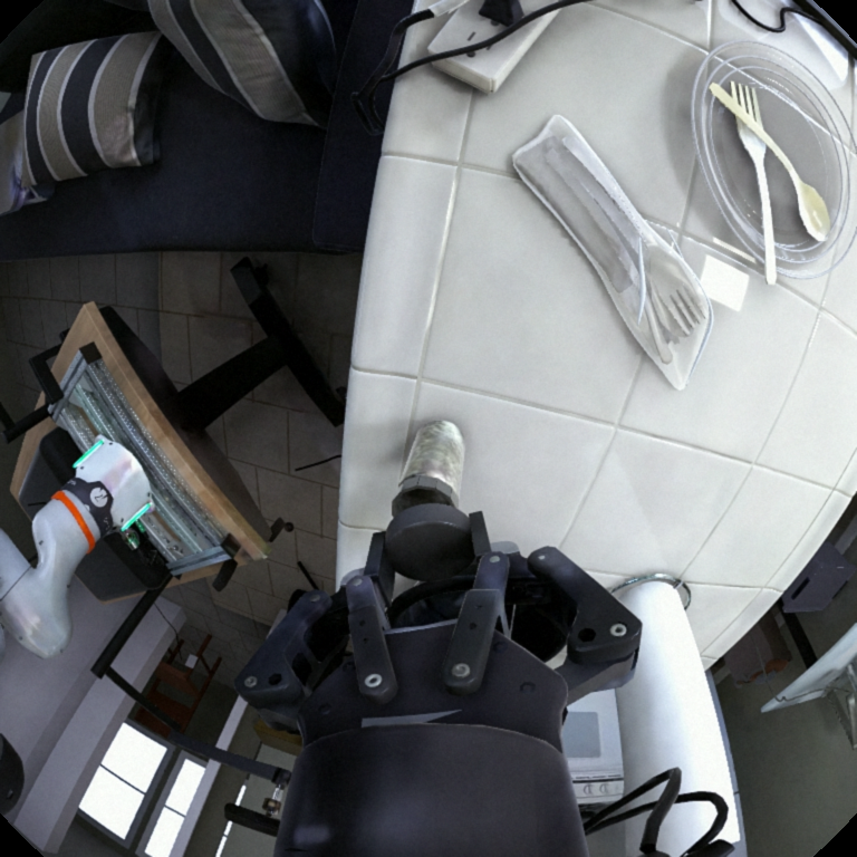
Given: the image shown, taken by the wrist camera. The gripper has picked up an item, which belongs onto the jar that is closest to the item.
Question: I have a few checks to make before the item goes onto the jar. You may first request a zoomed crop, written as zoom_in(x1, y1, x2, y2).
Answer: zoom_in(290, 420, 480, 610)
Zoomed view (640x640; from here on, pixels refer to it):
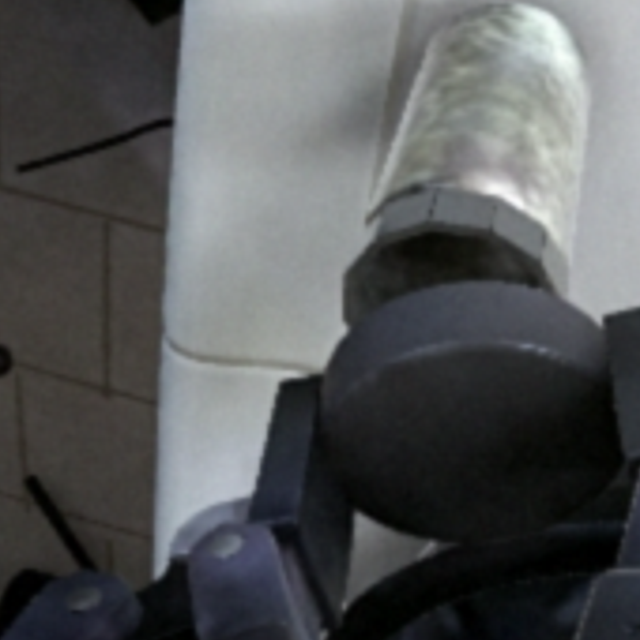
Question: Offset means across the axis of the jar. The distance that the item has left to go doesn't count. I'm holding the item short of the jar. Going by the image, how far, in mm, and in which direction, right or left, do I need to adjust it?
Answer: 6.0 mm, left
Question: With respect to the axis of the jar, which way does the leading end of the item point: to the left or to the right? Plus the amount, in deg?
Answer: 11.6 deg left
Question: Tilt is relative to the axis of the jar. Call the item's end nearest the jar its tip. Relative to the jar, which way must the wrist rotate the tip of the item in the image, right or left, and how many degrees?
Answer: Right, 11.6 degrees
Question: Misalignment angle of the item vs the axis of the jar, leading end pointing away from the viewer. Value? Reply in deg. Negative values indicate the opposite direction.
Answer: -1.7
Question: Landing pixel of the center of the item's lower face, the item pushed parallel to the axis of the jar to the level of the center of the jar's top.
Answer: (496, 271)
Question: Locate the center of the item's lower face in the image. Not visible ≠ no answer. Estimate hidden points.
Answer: (472, 390)
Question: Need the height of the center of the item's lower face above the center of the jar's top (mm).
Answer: 29.7
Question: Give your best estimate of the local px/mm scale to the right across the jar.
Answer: 5.8
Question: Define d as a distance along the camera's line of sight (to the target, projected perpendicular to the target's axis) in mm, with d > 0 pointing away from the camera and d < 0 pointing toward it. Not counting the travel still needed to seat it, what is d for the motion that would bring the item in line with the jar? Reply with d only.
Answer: 11.4
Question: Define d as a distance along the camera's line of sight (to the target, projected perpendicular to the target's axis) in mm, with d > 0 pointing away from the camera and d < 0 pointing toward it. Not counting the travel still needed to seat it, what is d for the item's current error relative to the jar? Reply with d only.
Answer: -11.4
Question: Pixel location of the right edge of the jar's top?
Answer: (563, 337)
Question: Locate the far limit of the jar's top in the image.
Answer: (434, 393)
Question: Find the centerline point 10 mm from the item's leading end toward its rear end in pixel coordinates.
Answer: (476, 439)
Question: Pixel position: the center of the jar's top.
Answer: (451, 314)
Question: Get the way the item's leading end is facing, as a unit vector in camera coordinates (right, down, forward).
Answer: [-0.06, -0.52, 0.85]
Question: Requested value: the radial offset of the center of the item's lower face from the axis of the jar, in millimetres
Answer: 12.9
